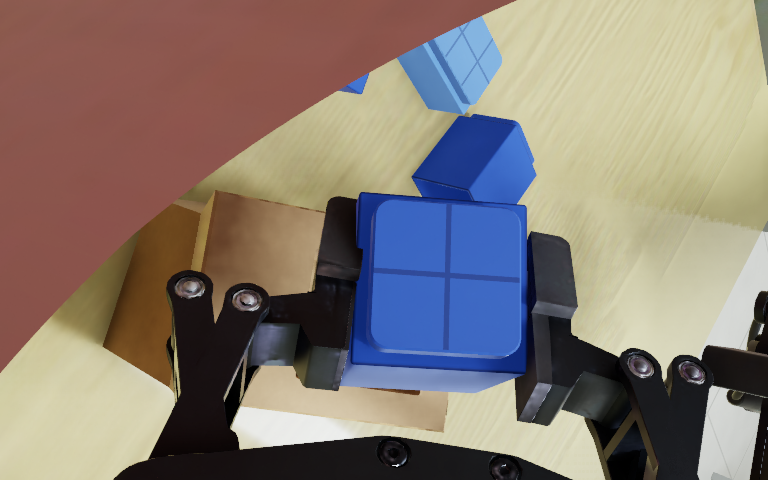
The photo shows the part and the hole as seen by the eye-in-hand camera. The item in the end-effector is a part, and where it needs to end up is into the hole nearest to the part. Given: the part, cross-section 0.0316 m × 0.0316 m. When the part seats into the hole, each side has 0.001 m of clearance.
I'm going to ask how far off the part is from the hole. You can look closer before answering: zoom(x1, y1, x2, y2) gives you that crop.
zoom(190, 140, 530, 480)
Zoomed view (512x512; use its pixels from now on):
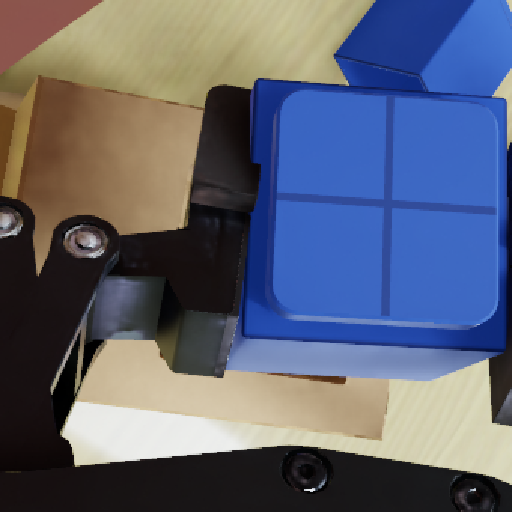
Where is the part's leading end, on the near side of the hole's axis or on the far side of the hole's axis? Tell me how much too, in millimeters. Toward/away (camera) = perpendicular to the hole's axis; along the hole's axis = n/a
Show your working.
Leading end at (330, 267), hole at (268, 274)
Gap along the axis ≈ 33.6 mm
Pushed straight in, it lands at (268, 271)
Its miss has a component of 0.2 px to the near side
Scale that way ≈ 5.57 px/mm
Offset = 0.2 / 5.57 = 0.0 mm
Answer: 0.0 mm
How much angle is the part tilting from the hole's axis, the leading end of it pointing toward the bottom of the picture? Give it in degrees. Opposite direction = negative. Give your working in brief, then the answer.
Leading end at (330, 267)
30 mm back along its center line: (367, 226)
If it were straight, that would be at (407, 263)
The difference has a component of 38.6 px toward the top of the picture
At about 8.02 px/mm, that's 38.6 / 8.02 = 4.8 mm
Its rear end leans asin(4.8 / 30) = 9° that way, so its leading end points toward the bottom of the picture
Answer: 9
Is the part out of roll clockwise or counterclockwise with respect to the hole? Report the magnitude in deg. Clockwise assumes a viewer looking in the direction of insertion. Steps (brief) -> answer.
Across its leading end, its midline runs from (223, 261) to (435, 274)
Matched to the hole, that would run from (224, 252) to (434, 282)
So it's rolled about 4° counterclockwise
Answer: Counterclockwise, 4°
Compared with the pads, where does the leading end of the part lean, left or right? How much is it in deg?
0°
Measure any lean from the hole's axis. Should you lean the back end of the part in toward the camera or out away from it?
away
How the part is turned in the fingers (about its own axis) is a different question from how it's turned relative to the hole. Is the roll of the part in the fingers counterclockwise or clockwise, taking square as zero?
Counterclockwise
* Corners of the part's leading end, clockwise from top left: (229, 156), (436, 171), (433, 381), (217, 370)
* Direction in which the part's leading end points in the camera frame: [-0.12, 0.26, 0.96]
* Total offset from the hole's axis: 0.6 mm
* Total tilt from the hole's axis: 13°
